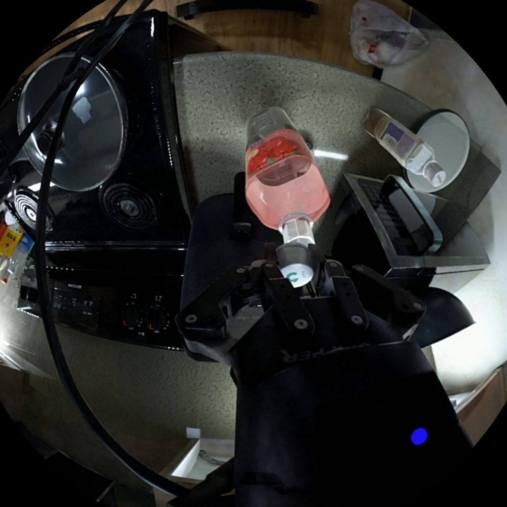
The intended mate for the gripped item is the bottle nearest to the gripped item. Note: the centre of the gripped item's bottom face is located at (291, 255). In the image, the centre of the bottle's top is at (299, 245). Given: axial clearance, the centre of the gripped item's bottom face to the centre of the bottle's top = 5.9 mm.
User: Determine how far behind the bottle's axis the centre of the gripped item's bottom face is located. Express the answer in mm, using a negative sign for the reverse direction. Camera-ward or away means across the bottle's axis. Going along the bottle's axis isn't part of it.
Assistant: +3
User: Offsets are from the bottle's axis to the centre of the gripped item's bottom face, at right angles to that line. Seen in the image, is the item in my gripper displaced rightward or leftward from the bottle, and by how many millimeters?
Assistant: Leftward, 9 mm
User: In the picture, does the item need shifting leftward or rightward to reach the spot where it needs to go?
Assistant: It needs shifting rightward.
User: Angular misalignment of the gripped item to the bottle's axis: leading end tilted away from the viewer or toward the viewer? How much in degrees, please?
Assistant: away, 9.5°
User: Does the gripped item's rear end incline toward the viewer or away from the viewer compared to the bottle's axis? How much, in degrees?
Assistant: toward, 9.5°
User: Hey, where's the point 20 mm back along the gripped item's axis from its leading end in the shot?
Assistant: (294, 273)
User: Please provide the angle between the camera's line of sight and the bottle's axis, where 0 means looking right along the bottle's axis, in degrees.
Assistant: 53.8°
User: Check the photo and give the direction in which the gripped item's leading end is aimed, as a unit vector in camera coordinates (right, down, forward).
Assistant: [0.00, -0.71, 0.71]
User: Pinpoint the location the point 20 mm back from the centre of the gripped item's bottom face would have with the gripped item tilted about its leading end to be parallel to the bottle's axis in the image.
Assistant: (294, 276)
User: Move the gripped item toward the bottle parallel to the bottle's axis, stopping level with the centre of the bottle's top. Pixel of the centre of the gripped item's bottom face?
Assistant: (290, 249)
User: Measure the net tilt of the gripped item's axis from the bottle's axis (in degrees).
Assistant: 9.6°
